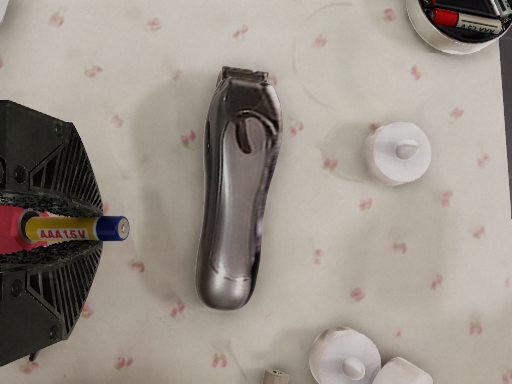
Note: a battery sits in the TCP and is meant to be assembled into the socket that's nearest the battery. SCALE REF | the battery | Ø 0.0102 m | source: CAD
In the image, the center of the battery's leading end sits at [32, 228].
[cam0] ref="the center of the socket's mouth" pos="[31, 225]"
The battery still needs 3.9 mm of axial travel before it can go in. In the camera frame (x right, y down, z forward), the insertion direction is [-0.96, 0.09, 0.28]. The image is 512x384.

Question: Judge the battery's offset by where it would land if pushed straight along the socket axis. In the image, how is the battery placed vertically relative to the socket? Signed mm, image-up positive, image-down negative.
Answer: -1.4 mm

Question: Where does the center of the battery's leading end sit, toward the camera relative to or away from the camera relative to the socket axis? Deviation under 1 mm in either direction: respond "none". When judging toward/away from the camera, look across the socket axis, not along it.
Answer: Toward

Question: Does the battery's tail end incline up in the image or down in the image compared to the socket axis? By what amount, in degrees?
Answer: Down, 3 degrees

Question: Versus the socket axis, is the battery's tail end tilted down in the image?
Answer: Yes
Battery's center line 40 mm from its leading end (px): [115, 228]
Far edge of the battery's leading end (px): [41, 228]
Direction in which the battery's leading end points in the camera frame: [-0.96, 0.03, 0.29]
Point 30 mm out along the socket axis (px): [91, 220]
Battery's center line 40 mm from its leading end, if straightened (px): [115, 222]
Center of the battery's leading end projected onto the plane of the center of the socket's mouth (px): [25, 229]
